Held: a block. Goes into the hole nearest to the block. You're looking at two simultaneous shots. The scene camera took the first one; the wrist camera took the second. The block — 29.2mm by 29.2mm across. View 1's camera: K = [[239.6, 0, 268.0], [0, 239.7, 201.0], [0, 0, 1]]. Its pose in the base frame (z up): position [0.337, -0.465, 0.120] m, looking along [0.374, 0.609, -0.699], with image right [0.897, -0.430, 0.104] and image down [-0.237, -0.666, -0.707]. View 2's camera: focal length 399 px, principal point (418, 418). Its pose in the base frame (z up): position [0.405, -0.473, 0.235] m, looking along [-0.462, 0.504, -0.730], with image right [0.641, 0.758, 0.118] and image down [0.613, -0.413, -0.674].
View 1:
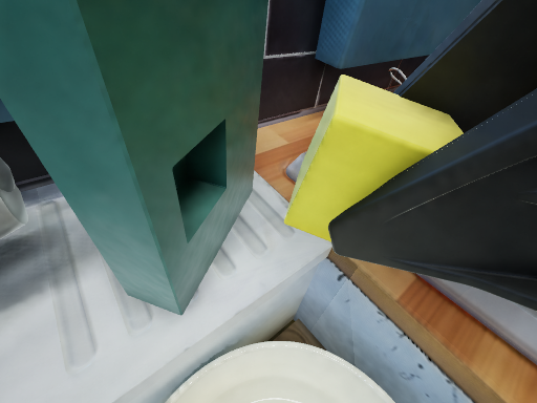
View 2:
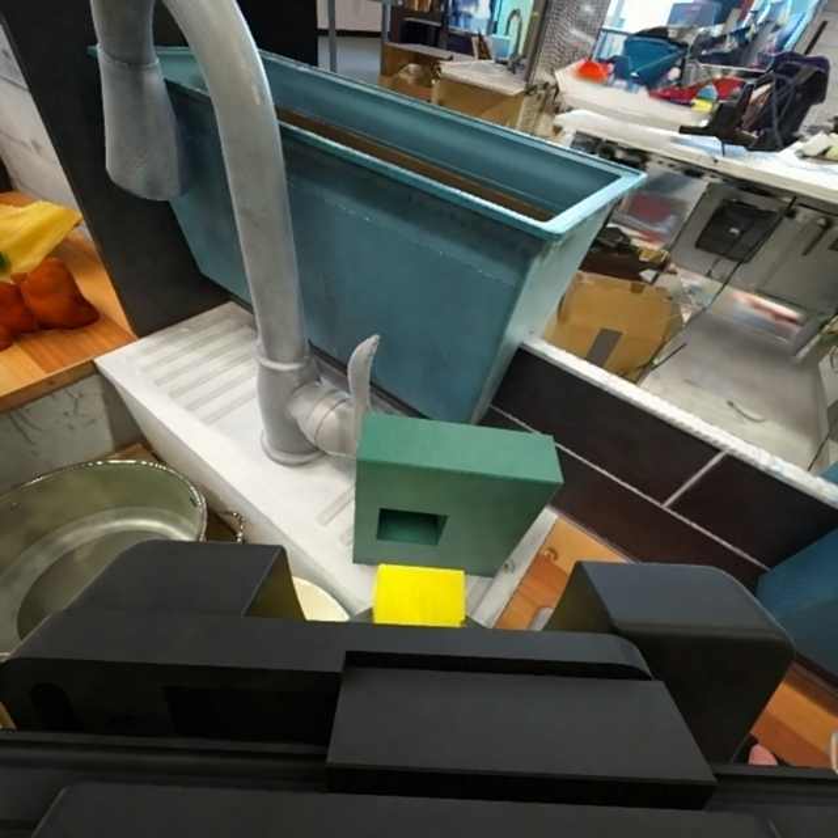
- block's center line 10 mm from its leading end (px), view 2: (414, 606)
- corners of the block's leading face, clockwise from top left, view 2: (379, 563), (464, 570), (446, 588), (374, 582)

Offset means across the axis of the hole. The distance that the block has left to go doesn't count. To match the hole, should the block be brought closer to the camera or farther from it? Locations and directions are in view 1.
Farther

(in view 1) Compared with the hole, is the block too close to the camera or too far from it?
Too close
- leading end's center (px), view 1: (312, 147)

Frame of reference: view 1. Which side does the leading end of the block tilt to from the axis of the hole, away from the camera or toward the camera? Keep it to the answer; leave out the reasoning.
toward
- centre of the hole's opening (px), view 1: (206, 180)
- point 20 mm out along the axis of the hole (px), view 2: (407, 571)
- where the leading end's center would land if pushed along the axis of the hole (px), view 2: (419, 506)

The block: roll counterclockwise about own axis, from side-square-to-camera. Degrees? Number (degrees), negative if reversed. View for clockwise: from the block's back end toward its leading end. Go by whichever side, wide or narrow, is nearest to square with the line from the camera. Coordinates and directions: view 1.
28
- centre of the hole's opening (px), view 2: (410, 528)
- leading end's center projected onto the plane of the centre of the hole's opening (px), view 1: (204, 120)
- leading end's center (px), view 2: (415, 577)

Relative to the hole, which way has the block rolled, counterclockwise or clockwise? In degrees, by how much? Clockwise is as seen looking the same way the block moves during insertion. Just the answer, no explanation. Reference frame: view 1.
clockwise, 1 degree

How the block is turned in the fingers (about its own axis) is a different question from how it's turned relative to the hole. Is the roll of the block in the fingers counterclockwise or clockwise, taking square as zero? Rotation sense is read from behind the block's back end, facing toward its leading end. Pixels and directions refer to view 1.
clockwise
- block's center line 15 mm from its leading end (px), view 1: (368, 169)

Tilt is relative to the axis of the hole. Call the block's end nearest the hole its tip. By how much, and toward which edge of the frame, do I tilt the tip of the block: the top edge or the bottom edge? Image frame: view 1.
6° toward the bottom edge

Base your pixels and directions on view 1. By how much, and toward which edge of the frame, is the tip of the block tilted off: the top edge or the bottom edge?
6° toward the top edge
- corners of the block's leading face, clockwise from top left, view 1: (341, 72), (334, 114), (282, 224), (301, 163)

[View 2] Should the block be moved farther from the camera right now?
Yes

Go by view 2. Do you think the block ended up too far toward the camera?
Yes
